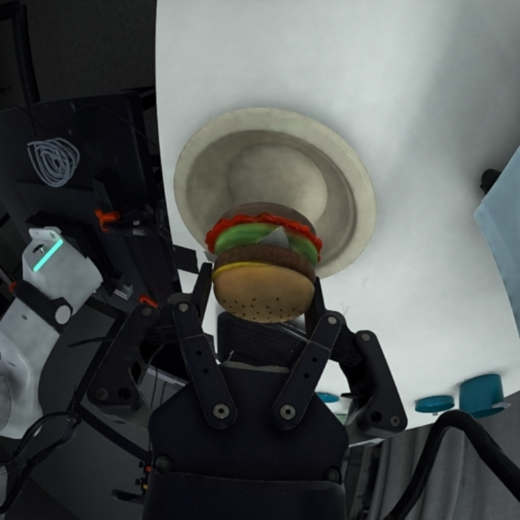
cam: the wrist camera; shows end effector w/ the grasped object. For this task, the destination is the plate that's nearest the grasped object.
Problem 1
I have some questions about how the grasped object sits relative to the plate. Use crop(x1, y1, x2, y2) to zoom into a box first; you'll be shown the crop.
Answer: crop(130, 30, 430, 330)
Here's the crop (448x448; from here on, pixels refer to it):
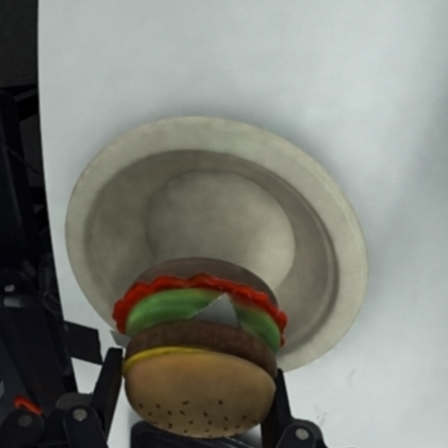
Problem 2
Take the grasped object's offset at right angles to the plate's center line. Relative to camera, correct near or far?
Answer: Near
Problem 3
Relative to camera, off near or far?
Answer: Far
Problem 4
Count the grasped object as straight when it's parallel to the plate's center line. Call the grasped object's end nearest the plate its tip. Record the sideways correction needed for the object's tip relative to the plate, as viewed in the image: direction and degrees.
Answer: Right, 13°
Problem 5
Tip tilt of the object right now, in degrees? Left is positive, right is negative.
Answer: +13°
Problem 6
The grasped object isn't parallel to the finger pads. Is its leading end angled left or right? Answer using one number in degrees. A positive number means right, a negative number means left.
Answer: 1
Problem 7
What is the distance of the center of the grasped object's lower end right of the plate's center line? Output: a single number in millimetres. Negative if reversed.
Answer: 3.2
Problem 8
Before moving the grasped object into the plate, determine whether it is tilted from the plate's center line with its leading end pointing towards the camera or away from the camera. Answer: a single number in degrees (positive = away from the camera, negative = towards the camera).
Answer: -9
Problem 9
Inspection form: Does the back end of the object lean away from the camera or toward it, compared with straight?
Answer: The back end leans 9° away from the camera.
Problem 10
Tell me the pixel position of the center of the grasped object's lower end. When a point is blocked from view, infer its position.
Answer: [202, 304]
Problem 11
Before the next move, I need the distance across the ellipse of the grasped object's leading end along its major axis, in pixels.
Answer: 143 px
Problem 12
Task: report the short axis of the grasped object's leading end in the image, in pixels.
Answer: 86 px
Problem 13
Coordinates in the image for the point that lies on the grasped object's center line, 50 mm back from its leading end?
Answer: [191, 398]
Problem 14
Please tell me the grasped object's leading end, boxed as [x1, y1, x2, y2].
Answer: [131, 254, 274, 341]
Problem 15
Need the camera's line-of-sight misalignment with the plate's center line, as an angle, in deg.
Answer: 39°
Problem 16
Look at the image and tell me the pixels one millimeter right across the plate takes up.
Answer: 2.0
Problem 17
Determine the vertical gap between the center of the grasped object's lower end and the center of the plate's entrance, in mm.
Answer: 11.5 mm
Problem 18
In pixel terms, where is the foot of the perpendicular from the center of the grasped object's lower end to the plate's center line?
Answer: [200, 290]
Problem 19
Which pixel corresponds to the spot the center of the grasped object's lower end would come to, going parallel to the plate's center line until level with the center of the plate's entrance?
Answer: [208, 290]
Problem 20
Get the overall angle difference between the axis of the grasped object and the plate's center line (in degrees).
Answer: 16°
